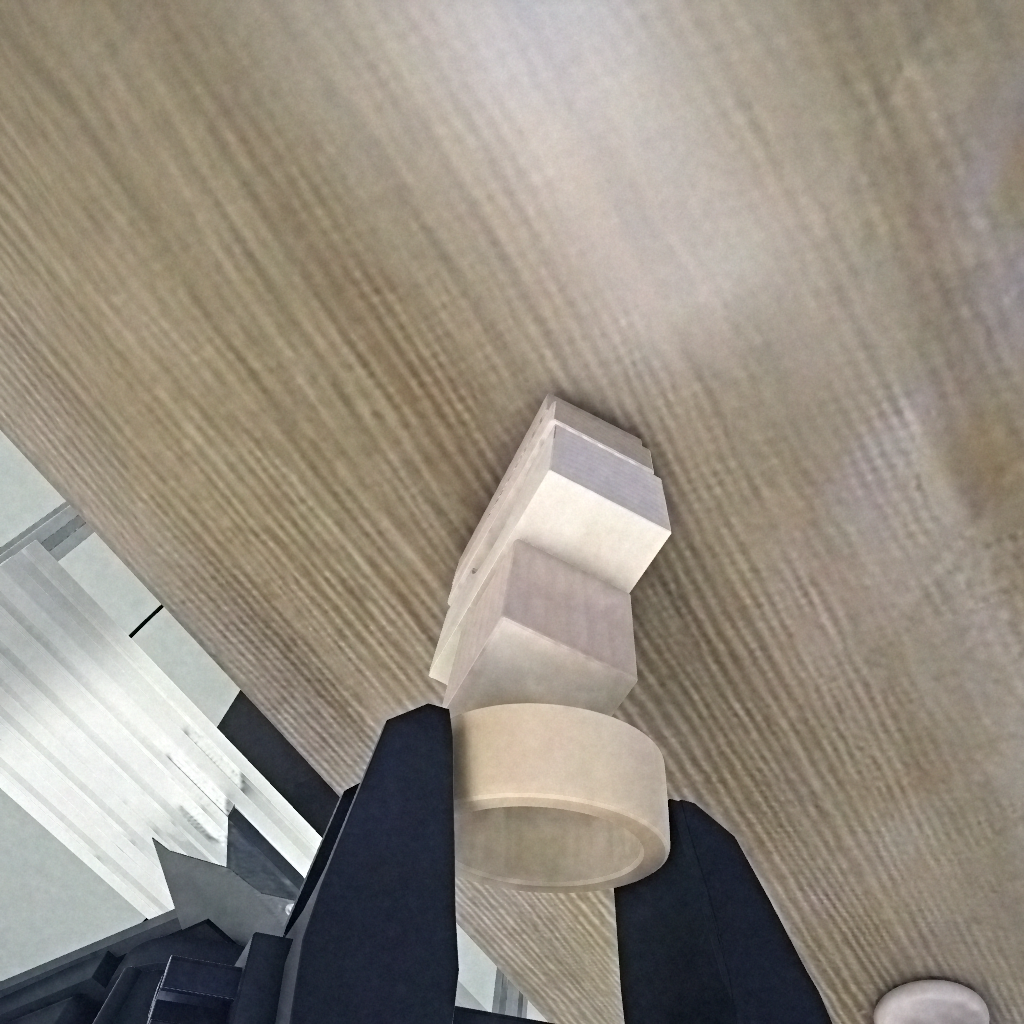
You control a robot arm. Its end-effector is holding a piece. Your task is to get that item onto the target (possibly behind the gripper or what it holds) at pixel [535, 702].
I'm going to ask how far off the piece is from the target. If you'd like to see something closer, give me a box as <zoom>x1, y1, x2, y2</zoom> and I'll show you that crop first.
<zoom>420, 510, 800, 890</zoom>
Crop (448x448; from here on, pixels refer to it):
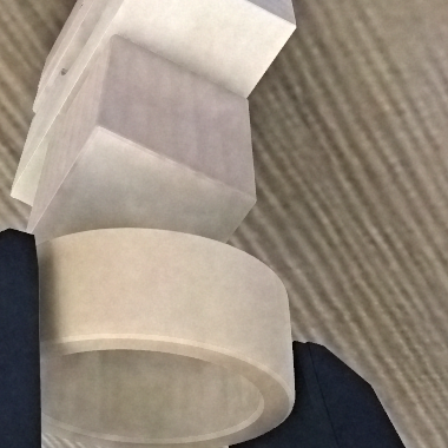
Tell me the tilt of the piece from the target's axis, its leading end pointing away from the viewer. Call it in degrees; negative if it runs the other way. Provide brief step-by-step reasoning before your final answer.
Leading end at [143, 299]
10 mm back along its center line: [140, 367]
If it were straight, that would be at [139, 352]
The difference has a component of 18.3 px away from the viewer
At about 5.28 px/mm, that's 18.3 / 5.28 = 3.5 mm
Its tail end leans asin(3.5 / 10) = 20° that way, so its leading end points toward the viewer
Answer: -20
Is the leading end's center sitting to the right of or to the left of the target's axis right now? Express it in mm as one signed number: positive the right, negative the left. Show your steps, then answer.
Leading end at [143, 299], target at [136, 226]
Gap along the axis ≈ 15.7 mm
Pushed straight on, it lands at [149, 228]
Its miss has a component of 12.9 px to the right
Scale that way ≈ 6.21 px/mm
Offset = 12.9 / 6.21 = 2.1 mm
Answer: 2.1
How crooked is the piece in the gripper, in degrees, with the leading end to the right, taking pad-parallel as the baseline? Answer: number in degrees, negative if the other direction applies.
0
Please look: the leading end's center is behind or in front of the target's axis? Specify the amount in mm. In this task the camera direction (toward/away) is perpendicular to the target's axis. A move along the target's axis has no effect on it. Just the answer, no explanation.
0.1 mm behind
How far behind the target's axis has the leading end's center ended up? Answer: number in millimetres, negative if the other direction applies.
0.1
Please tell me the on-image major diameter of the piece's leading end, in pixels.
286
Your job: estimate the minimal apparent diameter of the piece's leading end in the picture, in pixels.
130
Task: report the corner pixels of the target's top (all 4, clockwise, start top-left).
[95, 123], [261, 202], [172, 320], [18, 250]
